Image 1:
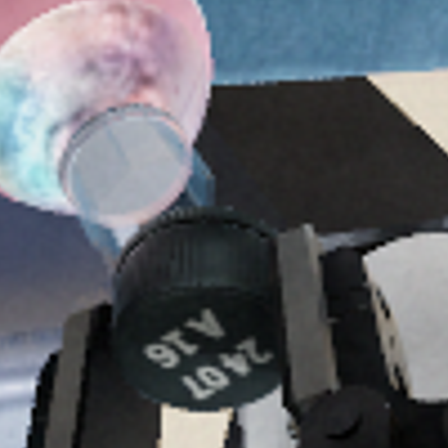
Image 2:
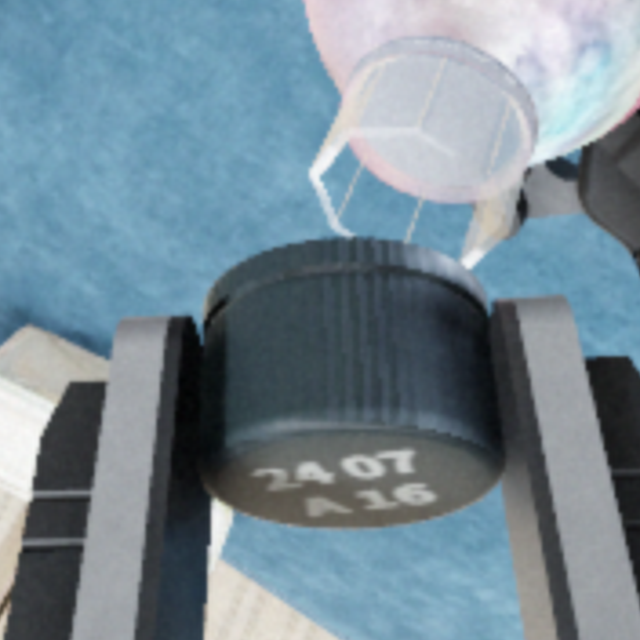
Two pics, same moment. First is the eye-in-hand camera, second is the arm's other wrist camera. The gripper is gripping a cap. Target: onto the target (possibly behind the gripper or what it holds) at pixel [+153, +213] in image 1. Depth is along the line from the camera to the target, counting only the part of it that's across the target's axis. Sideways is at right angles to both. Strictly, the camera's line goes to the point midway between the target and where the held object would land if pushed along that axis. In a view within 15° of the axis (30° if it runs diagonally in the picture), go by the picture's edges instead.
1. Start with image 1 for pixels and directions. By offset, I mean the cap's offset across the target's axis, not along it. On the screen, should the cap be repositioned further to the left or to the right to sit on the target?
It should be repositioned further to the left.
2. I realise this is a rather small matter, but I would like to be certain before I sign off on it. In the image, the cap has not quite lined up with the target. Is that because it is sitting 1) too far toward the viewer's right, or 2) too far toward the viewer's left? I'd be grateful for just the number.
1
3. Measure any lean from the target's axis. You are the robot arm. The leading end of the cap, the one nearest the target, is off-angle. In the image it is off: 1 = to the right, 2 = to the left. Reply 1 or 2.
1
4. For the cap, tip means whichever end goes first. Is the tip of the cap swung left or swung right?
It's swung right.
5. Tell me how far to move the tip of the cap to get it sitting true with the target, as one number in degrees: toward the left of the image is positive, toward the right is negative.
20°
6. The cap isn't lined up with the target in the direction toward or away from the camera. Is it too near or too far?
Too far
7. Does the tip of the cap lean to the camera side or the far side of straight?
It leans to the far side, by 10°.
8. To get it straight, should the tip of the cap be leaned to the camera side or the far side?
Lean it 10° to the camera side.
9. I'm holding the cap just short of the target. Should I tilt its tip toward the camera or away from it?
Toward the camera.
